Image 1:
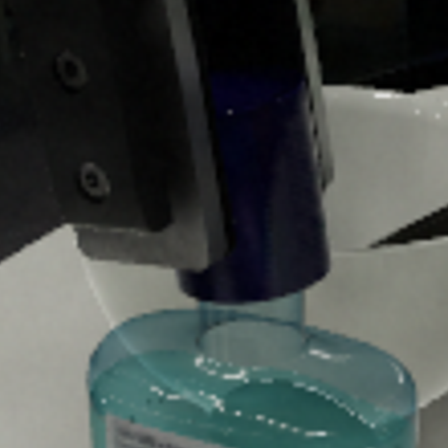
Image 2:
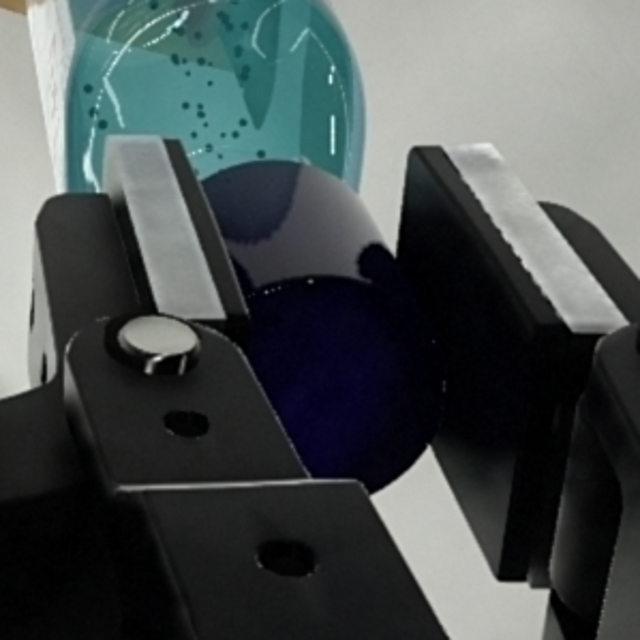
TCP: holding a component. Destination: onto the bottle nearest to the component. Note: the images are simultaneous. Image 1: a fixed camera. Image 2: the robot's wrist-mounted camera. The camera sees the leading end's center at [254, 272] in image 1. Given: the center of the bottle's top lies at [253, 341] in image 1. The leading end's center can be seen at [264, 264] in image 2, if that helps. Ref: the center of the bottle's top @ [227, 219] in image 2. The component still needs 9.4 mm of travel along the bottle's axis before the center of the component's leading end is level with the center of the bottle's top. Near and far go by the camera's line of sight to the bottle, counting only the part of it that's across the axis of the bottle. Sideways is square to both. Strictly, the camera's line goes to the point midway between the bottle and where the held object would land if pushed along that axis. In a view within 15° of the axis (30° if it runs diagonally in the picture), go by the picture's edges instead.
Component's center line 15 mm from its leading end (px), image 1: [236, 169]
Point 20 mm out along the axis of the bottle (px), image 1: [247, 205]
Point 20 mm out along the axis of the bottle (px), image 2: [262, 331]
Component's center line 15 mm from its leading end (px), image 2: [289, 336]
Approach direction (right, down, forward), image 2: [0.00, -0.52, 0.86]
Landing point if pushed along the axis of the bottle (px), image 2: [247, 214]
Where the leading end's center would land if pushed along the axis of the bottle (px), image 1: [257, 335]
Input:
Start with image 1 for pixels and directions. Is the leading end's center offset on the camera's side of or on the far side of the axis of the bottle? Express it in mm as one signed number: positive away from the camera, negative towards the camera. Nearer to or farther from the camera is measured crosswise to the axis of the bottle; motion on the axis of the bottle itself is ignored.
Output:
+2
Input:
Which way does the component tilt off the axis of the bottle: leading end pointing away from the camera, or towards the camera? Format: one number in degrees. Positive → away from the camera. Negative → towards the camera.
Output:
-2
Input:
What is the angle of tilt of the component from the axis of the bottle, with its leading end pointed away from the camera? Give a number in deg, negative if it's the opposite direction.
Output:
-2
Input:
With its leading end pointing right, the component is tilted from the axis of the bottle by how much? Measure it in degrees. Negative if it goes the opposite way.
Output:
+7
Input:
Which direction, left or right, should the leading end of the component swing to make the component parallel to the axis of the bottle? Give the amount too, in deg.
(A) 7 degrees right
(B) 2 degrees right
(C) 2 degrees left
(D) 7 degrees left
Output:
D
